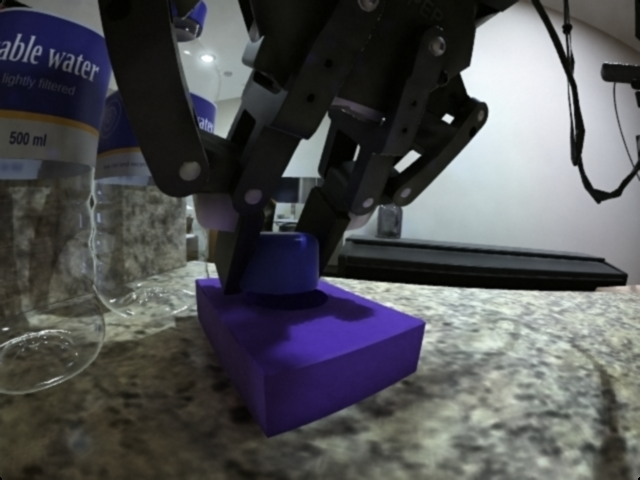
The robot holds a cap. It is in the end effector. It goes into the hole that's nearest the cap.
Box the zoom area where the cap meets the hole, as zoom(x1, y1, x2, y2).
zoom(210, 180, 380, 350)
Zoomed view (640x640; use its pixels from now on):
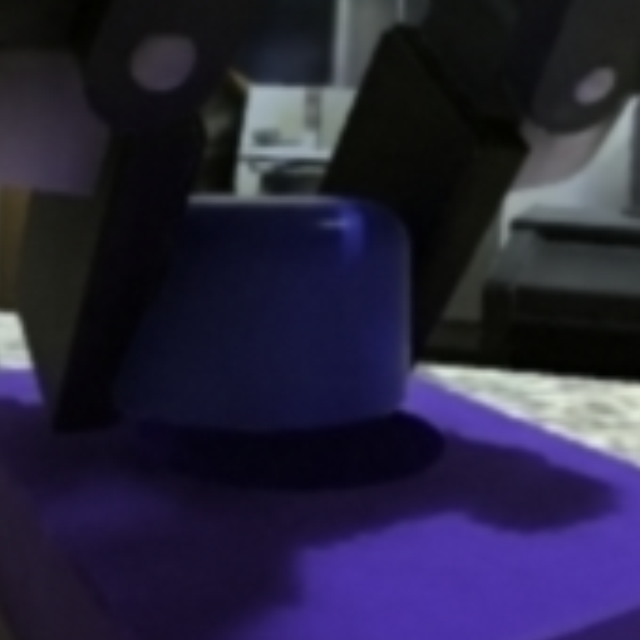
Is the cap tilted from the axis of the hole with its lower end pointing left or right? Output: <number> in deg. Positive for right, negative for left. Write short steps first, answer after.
Lower end at (257, 393)
20 mm back along its center line: (258, 199)
If it were straight, that would be at (262, 200)
The difference has a component of 4.5 px left
At about 9.9 px/mm, that's 4.5 / 9.9 = 0.5 mm
Its rear end leans asin(0.5 / 20) = 1° that way, so its lower end points right
=> +1
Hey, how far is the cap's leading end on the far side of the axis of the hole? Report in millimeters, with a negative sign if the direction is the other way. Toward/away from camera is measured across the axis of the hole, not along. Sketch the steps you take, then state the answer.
Lower end at (257, 393), hole at (289, 434)
Gap along the axis ≈ 4.6 mm
Pushed straight in, it lands at (256, 435)
Its miss has a component of 1.9 px to the near side
Scale that way ≈ 2.97 px/mm
Offset = 1.9 / 2.97 = 0.6 mm
=> -0.6
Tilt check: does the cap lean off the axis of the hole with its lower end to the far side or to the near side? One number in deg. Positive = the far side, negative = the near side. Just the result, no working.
-3
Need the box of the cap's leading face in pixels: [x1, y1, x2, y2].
[106, 364, 408, 431]
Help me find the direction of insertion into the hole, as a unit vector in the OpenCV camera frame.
[-0.05, 0.99, 0.11]
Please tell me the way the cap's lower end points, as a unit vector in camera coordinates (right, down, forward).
[-0.02, 1.00, 0.06]
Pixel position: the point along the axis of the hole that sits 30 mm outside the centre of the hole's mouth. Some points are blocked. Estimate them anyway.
(299, 147)
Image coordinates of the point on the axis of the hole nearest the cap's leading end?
(290, 392)
